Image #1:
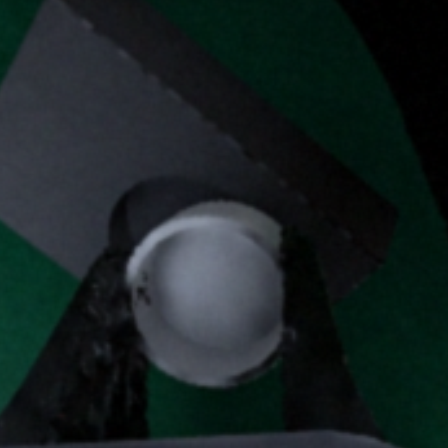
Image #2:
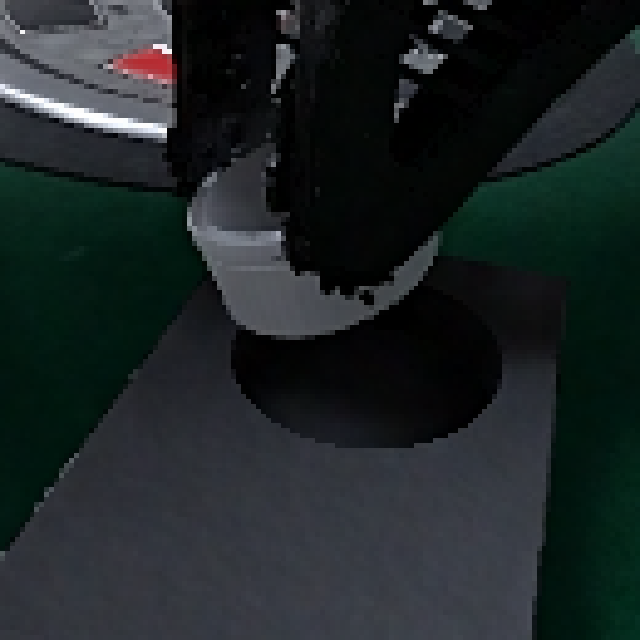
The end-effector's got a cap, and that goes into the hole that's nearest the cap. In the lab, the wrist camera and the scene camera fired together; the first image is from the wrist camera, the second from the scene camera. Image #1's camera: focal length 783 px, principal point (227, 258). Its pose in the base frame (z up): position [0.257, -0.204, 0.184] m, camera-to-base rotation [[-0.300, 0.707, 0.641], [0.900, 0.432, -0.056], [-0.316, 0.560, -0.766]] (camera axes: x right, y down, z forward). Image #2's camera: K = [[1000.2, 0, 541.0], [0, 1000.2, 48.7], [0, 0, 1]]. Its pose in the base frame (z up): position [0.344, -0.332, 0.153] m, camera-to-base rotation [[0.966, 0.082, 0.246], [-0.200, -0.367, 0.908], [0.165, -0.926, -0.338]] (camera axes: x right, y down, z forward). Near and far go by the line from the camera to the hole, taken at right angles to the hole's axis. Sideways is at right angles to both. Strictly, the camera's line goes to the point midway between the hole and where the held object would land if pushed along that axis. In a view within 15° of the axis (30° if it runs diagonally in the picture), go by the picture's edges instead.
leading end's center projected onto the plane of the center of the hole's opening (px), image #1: (236, 256)
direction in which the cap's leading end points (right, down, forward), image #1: [0.17, -0.26, 0.95]
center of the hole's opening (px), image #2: (371, 351)
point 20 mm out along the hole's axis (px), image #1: (151, 317)
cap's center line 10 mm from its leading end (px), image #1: (214, 294)
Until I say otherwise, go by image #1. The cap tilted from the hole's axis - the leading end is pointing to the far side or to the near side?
far side
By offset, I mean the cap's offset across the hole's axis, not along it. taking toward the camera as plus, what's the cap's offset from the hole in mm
+6.1 mm
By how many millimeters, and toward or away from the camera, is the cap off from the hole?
6.1 mm toward the camera.
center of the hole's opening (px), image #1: (190, 255)
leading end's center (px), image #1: (224, 278)
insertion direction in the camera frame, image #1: [0.32, -0.56, 0.77]
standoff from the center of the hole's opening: 7.5 mm
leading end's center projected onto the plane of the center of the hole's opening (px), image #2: (331, 312)
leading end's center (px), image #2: (336, 267)
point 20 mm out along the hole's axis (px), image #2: (387, 223)
